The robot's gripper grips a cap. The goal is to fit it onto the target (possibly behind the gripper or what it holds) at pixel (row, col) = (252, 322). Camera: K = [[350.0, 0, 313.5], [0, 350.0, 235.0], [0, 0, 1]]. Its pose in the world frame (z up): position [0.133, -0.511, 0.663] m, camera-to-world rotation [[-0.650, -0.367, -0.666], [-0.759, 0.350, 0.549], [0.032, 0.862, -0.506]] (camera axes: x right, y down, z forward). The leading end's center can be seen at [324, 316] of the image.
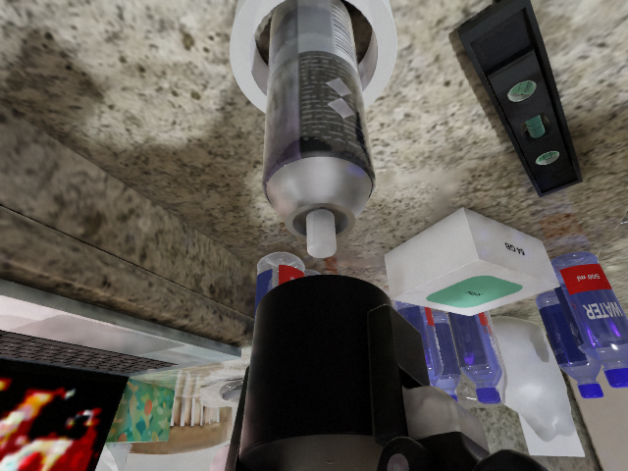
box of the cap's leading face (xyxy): [256, 273, 393, 349]
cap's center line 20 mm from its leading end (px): [326, 368]
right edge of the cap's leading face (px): [392, 314]
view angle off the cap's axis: 58°
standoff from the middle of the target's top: 25.5 mm
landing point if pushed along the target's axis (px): [321, 256]
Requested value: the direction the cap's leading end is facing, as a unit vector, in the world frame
[-0.21, 0.16, -0.97]
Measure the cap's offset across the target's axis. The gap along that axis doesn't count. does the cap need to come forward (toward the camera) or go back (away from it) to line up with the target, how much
forward, 3.4 mm
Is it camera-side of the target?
No.
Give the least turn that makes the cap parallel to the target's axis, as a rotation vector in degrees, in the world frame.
[-9, -12, 0]
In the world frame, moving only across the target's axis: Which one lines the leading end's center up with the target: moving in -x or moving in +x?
+x
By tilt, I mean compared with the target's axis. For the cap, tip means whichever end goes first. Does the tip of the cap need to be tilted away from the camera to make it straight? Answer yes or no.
no
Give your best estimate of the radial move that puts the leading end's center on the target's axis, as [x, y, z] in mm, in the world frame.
[2.5, -2.3, 0.0]
